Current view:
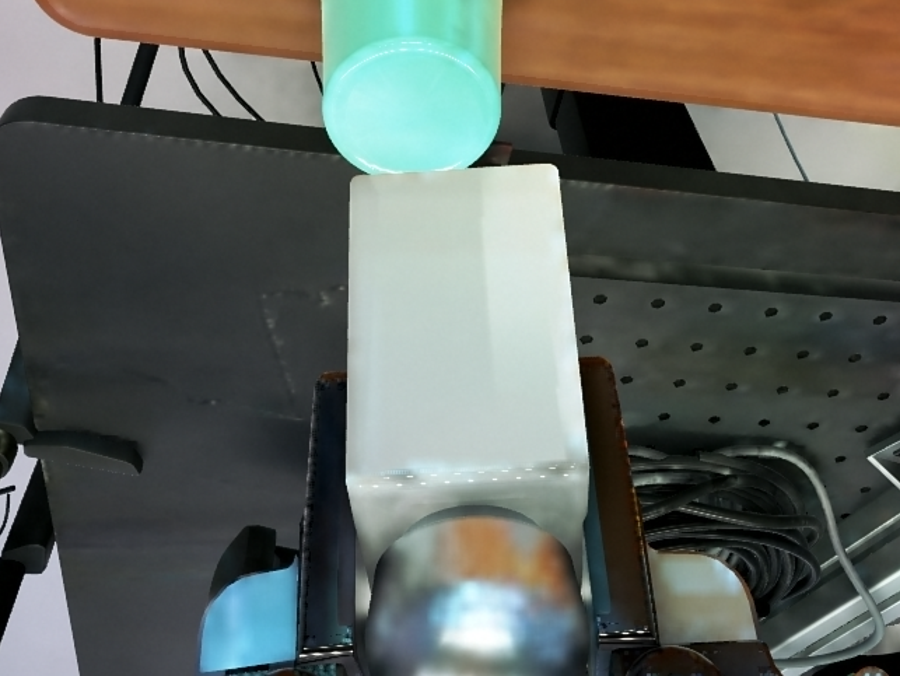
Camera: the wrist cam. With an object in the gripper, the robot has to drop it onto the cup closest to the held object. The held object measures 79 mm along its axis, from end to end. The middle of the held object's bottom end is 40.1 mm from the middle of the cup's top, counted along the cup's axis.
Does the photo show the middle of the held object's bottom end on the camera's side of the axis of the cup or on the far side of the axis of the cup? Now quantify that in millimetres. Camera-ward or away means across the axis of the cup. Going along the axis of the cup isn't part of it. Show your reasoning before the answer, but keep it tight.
Leading end at (458, 245), cup at (412, 117)
Gap along the axis ≈ 40.1 mm
Pushed straight on, it lands at (450, 115)
Its miss has a component of 1.5 px towards the camera
Scale that way ≈ 3.82 px/mm
Offset = 1.5 / 3.82 = 0.4 mm
=> 0.4 mm to the camera's side

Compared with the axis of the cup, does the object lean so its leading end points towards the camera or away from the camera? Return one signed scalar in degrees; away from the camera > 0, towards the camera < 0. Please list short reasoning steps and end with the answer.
Leading end at (458, 245)
50 mm back along its center line: (470, 494)
If it were straight, that would be at (474, 505)
The difference has a component of 10.3 px towards the camera
At about 4.24 px/mm, that's 10.3 / 4.24 = 2.4 mm
Its tail end leans asin(2.4 / 50) = 3° that way, so its leading end points away from the camera
=> 3

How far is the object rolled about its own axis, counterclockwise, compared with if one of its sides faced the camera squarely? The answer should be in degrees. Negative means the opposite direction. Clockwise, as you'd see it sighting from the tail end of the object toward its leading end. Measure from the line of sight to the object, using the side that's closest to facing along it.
1

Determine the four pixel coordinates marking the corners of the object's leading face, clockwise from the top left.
(349, 172), (557, 159), (555, 309), (371, 321)

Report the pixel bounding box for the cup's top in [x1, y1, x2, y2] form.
[323, 41, 499, 185]

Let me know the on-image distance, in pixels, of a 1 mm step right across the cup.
4.7

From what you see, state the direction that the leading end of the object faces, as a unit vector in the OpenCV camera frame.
[-0.03, -0.56, 0.83]

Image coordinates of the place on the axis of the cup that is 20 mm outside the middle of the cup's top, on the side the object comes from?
(412, 177)

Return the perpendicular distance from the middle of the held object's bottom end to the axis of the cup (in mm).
8.3
